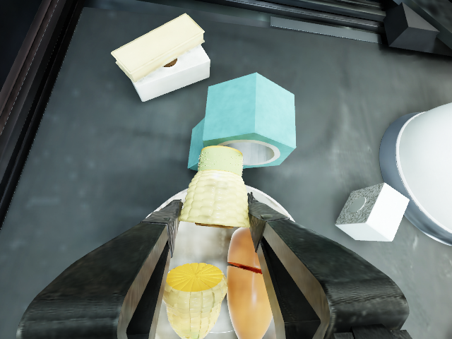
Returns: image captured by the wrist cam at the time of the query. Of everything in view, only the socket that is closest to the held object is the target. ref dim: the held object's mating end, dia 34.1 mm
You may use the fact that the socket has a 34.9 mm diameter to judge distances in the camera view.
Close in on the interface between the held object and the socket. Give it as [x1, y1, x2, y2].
[120, 90, 340, 310]
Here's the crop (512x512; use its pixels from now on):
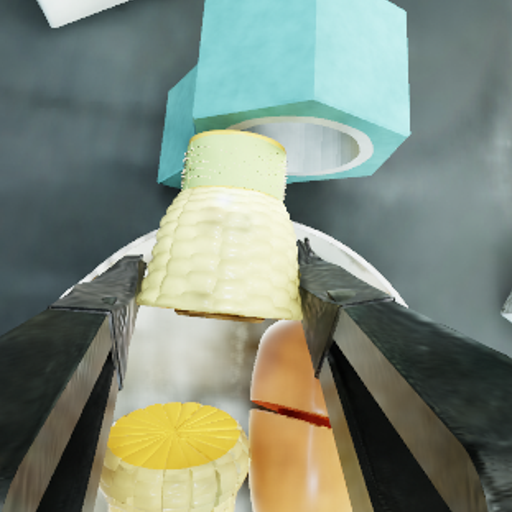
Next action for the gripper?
Tilt the held object's tail end 2 deg toward the camera, pivoting on its leading end. Shift the held object 14 mm right and 5 mm away from the camera. Then slide it straight in.
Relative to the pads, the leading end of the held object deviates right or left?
right
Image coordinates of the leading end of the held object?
[237, 147]
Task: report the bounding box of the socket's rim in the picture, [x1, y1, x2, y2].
[227, 122, 359, 172]
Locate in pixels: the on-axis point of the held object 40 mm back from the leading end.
[220, 309]
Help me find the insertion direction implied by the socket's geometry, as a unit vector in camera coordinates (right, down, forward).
[0.07, -0.95, 0.30]
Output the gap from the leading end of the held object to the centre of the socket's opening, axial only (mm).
2 mm
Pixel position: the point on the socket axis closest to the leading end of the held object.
[292, 157]
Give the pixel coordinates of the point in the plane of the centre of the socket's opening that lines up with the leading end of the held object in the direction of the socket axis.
[238, 140]
